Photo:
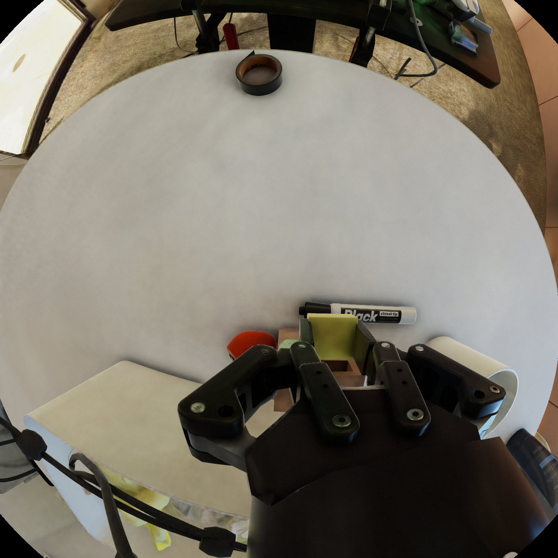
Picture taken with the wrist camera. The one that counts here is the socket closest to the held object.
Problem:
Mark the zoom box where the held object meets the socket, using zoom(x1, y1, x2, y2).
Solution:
zoom(270, 290, 370, 390)
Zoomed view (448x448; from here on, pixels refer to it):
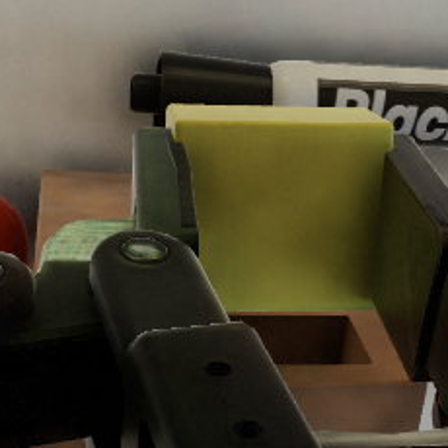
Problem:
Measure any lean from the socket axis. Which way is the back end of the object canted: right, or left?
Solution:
It's canted left.
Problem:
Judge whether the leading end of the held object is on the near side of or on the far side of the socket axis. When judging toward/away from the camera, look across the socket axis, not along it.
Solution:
Near side
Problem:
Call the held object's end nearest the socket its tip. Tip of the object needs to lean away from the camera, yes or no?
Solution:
Yes
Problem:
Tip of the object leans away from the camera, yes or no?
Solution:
No
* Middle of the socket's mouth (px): (259, 338)
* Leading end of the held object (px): (265, 295)
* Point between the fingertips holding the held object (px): (268, 185)
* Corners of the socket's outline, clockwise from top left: (151, 312), (348, 315), (373, 364), (159, 363)
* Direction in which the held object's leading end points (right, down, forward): [-0.03, 1.00, 0.02]
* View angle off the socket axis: 63°
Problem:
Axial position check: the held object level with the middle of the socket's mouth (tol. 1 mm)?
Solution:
No
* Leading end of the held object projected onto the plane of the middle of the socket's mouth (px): (257, 355)
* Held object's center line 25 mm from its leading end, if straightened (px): (282, 141)
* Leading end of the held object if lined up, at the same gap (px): (266, 281)
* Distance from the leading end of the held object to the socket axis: 5.7 mm
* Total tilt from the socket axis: 7°
